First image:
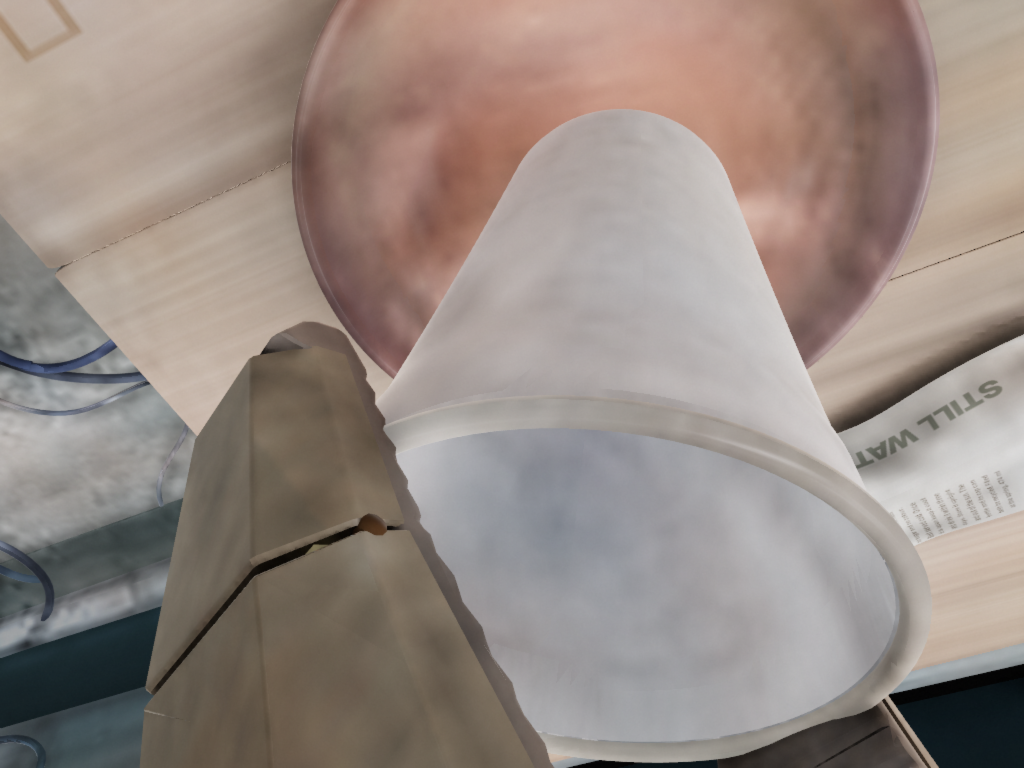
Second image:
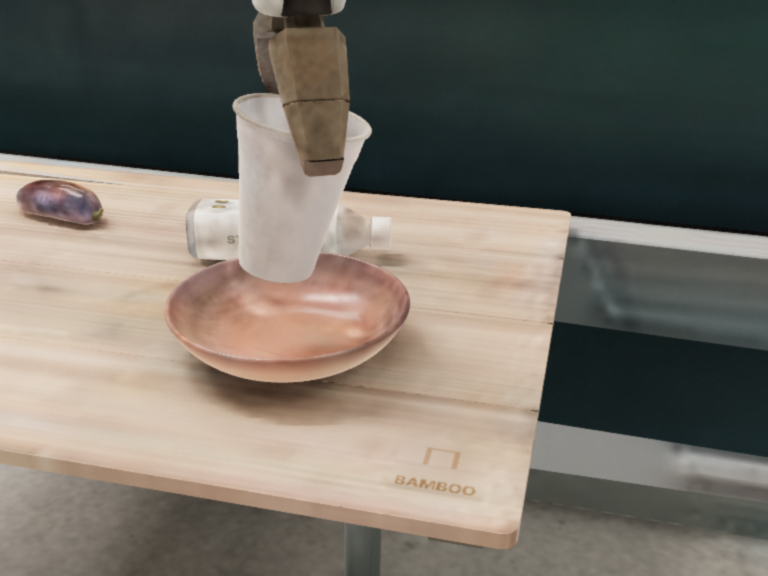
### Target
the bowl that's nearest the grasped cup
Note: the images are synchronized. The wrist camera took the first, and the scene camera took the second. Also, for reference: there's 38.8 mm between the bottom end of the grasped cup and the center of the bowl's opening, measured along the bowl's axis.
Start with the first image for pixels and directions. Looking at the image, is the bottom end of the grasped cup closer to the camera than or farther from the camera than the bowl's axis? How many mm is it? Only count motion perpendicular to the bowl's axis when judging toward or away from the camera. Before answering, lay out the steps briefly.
The first image: leading end at [618, 211], bowl at [612, 210]
The second image: leading end at [275, 265], bowl at [288, 298]
Let g be the gap along the axis, d the offset away from the first image's camera, and s the offset to the right in the first image
s ≈ 1.5 mm
In the first image it looks 0.7 mm out along the axis: 0.45 g + 0.89 d - 0.01 s = 0.7
In the second image it looks 27.5 mm out along the axis: 0.89 g + 0.41 d + 0.19 s = 27.5
Solving: g = 39.4 mm, d = -19.1 mm
Answer: 19.1 mm closer
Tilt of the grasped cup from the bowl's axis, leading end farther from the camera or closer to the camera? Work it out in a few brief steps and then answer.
Leading end at [618, 211]
50 mm back along its center line: [609, 327]
If it were straight, that would be at [646, 307]
The difference has a component of 11.6 px farther from the camera
At about 3.58 px/mm, that's 11.6 / 3.58 = 3.2 mm
Its rear end leans asin(3.2 / 50) = 4° that way, so its leading end points closer to the camera
Answer: closer
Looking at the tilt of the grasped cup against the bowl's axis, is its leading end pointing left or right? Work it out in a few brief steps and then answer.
Leading end at [618, 211]
50 mm back along its center line: [609, 327]
If it were straight, that would be at [646, 307]
The difference has a component of 41.9 px left
At about 4.36 px/mm, that's 41.9 / 4.36 = 9.6 mm
Its rear end leans asin(9.6 / 50) = 11° that way, so its leading end points right
Answer: right
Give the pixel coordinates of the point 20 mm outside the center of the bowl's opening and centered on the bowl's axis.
[620, 238]
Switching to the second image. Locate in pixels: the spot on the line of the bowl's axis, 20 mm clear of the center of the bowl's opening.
[287, 277]
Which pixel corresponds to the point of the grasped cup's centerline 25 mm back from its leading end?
[280, 238]
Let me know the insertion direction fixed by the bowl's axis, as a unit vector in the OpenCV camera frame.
[-0.01, 0.90, 0.44]
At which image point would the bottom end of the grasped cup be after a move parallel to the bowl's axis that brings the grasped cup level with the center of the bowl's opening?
[277, 307]
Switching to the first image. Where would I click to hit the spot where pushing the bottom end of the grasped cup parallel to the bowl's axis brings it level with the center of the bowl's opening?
[602, 157]
